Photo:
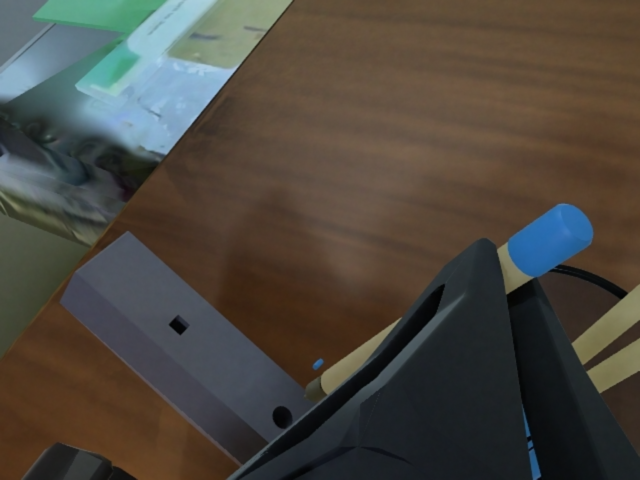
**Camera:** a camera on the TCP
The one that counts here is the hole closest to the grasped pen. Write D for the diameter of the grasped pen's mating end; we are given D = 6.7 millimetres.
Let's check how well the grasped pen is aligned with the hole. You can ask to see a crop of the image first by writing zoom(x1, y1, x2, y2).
zoom(170, 280, 370, 480)
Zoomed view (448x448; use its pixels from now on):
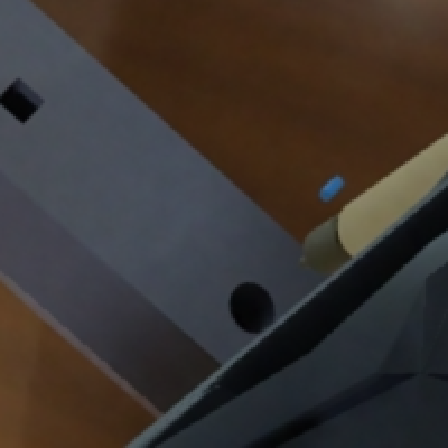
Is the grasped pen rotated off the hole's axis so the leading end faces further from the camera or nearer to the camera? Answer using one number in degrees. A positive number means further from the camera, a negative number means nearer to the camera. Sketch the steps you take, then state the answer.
If it were straight, the grasped pen would be seen about 36° from end-on
It's seen about 31° from end-on
Its back end leans 36 - 31 = 5° nearer to the camera, so its leading end points further from the camera
Answer: 5
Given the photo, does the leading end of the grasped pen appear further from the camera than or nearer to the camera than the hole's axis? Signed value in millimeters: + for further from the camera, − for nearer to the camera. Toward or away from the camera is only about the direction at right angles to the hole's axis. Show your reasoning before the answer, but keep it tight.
Leading end at (302, 265), hole at (252, 307)
Gap along the axis ≈ 30.4 mm
Pushed straight in, it lands at (209, 326)
Its miss has a component of 46.7 px nearer to the camera
Scale that way ≈ 5.16 px/mm
Offset = 46.7 / 5.16 = 9.1 mm
Answer: -9.1
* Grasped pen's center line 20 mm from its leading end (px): (365, 223)
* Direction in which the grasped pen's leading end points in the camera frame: [-0.45, 0.49, 0.75]
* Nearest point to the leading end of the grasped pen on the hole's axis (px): (346, 246)
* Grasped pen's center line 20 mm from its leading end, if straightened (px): (374, 217)
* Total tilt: 6 degrees
